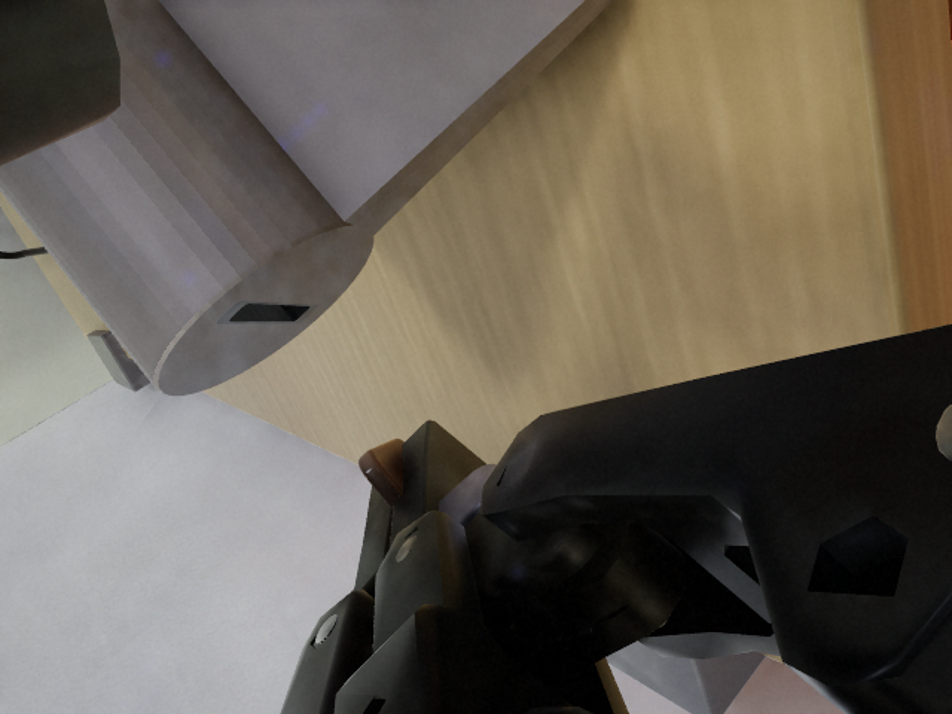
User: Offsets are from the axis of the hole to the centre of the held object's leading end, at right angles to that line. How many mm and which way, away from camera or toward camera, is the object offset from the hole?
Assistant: 5 mm toward the camera.
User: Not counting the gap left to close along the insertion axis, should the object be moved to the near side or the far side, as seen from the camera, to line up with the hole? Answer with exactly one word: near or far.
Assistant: far
